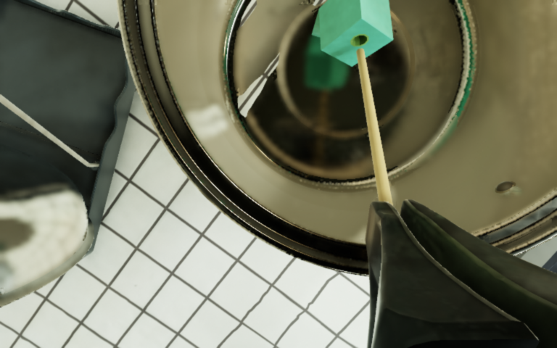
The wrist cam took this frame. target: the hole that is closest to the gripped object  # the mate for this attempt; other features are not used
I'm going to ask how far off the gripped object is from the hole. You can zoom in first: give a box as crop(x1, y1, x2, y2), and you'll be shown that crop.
crop(320, 20, 420, 120)
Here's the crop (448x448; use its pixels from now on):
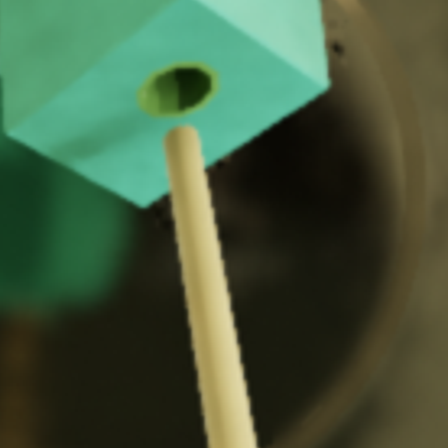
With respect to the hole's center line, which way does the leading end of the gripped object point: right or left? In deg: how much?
3° left
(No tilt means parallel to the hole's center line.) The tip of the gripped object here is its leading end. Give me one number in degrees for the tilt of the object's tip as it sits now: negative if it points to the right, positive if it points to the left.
+3°
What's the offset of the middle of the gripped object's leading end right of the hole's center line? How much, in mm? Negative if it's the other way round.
-0.2
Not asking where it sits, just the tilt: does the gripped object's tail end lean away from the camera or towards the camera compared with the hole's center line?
towards
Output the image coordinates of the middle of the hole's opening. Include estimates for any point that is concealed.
(177,90)
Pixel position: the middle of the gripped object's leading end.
(180,139)
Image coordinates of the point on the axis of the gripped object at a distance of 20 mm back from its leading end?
(200,260)
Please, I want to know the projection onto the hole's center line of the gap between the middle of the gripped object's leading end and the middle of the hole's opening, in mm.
7.3
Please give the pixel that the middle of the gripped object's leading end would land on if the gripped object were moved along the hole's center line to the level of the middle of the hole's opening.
(176,89)
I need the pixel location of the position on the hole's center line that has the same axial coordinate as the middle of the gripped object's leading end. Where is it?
(181,140)
